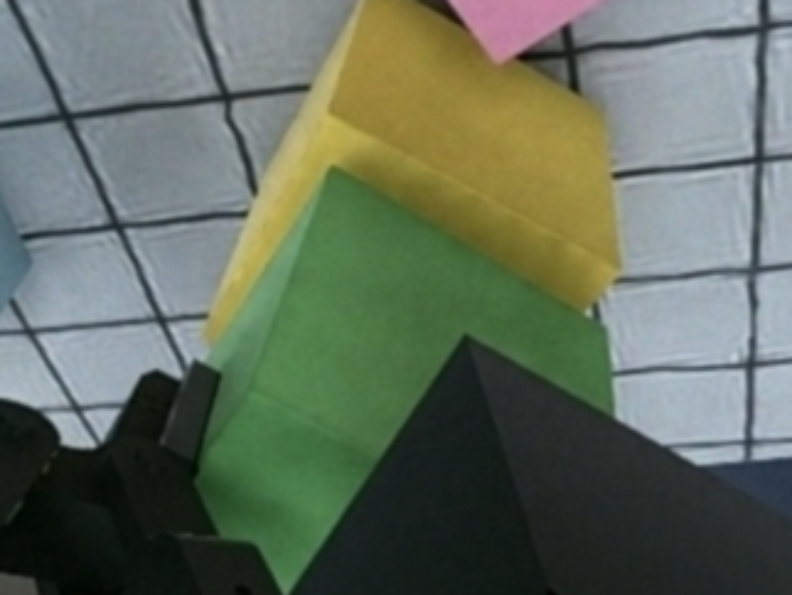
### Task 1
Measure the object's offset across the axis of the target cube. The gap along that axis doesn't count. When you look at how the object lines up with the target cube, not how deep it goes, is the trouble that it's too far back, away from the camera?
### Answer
Yes
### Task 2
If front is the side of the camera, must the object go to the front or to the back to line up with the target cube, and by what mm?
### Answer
To the front, 10.2 mm.
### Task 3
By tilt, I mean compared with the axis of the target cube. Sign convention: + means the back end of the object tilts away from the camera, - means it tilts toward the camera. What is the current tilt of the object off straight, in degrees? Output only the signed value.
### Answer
-5
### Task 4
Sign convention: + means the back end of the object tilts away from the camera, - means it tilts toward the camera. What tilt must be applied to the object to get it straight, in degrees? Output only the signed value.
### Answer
+5
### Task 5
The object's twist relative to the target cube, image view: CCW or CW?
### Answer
CW
